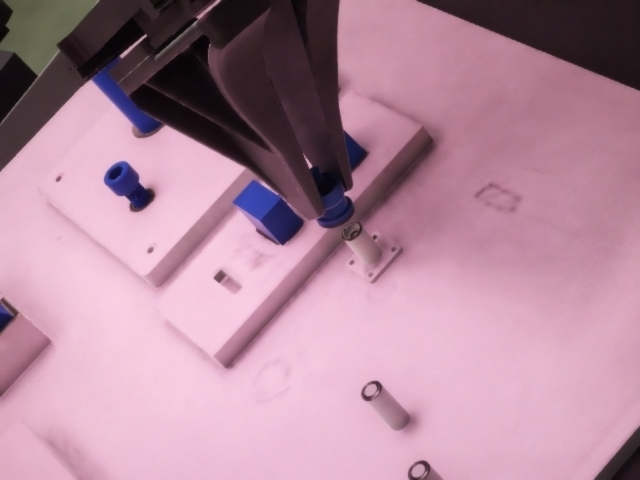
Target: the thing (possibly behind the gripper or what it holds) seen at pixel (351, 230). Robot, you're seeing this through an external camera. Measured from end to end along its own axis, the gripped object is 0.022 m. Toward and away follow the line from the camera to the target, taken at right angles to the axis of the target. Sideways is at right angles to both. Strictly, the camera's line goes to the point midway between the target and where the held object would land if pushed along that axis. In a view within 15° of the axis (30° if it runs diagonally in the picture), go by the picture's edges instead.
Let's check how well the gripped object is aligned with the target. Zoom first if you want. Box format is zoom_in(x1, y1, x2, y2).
zoom_in(280, 150, 390, 260)
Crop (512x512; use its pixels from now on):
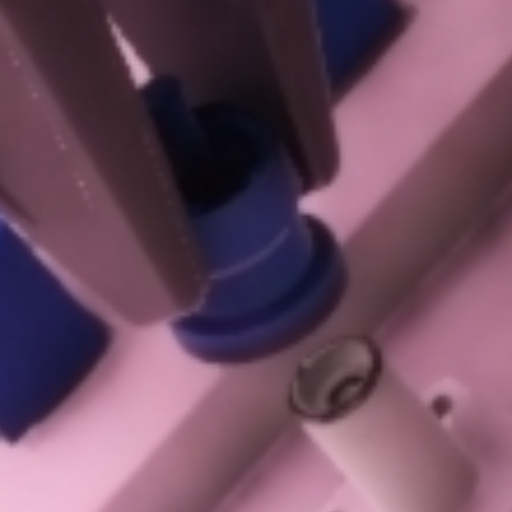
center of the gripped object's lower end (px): (262, 303)
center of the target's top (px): (332, 376)
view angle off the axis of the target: 51 degrees
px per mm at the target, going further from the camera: 8.2
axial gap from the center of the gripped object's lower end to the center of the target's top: 10 mm
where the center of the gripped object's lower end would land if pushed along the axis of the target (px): (328, 378)
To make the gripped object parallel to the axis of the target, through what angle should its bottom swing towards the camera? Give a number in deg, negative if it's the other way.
0
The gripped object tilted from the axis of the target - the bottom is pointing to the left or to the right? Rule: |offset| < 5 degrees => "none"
left
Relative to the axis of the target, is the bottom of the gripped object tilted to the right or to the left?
left
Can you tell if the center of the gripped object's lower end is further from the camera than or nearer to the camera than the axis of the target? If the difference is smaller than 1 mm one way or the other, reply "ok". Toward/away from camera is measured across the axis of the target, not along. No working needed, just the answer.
ok
